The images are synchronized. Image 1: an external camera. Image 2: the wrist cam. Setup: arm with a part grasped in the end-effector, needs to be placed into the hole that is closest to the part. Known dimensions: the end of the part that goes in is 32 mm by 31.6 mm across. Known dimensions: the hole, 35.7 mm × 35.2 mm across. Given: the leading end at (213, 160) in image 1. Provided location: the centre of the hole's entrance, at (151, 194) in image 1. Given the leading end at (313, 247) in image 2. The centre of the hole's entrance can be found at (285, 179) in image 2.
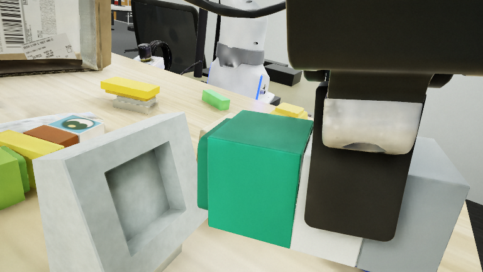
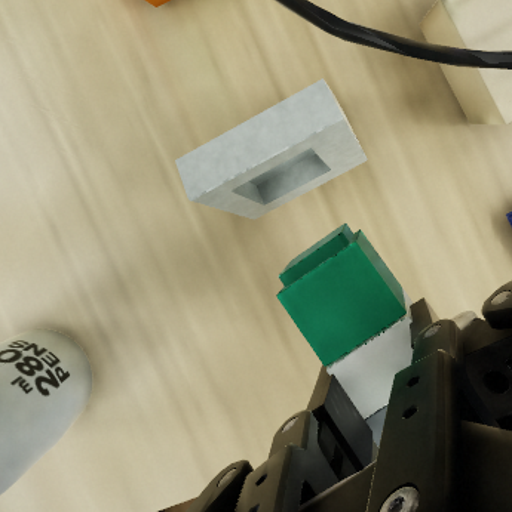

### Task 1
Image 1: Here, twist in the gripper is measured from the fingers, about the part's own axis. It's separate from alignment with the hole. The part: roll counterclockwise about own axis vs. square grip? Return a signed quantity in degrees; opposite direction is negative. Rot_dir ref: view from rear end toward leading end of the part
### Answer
+1

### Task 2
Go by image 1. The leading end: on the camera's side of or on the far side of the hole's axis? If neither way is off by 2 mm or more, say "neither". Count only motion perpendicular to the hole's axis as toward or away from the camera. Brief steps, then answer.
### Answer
Image 1: leading end at (213, 160), hole at (151, 194)
Image 2: leading end at (313, 247), hole at (285, 179)
Let g be the gap along the axis, d the offset away from image 1's camera, and s the offset downward in image 1
s ≈ -13.5 mm
In image 1 it looks 20.0 mm out along the axis: 0.7 g + 0.71 d + 0.05 s = 20.0
In image 2 it looks -0.3 mm across the axis (right is positive): 0.97 d - 0.23 s = -0.3
Solving: g = 33.1 mm, d = -3.5 mm
So: Camera's side

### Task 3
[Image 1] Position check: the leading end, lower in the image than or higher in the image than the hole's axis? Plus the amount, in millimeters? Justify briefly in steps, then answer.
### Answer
Leading end at (213, 160), hole at (151, 194)
Gap along the axis ≈ 33.1 mm
Pushed straight in, it lands at (147, 161)
Its miss has a component of 32.8 px up in the image
Scale that way ≈ 2.42 px/mm
Offset = 32.8 / 2.42 = 13.6 mm
So: 13.6 mm higher

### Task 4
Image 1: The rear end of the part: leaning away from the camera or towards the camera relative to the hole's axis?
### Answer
Away

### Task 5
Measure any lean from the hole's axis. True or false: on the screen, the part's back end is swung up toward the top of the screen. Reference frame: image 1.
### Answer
False

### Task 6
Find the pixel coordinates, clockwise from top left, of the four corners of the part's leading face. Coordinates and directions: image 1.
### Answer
(196, 139), (228, 115), (225, 175), (196, 212)

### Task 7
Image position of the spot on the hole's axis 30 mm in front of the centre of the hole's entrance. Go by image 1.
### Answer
(210, 197)

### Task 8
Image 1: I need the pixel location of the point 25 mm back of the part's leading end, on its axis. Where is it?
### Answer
(281, 175)

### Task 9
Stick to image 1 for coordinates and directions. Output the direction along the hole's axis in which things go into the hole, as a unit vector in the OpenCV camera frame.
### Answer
[-0.88, 0.05, 0.48]

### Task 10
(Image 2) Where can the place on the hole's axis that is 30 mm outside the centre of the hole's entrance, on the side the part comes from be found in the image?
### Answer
(314, 245)

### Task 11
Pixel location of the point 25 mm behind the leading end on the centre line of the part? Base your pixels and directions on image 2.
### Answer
(354, 306)

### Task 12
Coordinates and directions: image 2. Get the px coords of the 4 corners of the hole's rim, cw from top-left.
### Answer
(229, 191), (310, 147), (332, 169), (264, 205)

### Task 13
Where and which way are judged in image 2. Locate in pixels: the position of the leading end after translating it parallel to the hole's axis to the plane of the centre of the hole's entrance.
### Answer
(279, 168)

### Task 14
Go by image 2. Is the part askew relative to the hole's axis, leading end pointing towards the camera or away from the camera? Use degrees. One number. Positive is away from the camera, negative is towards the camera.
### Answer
-14

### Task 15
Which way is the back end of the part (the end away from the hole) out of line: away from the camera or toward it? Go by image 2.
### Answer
Away from the camera
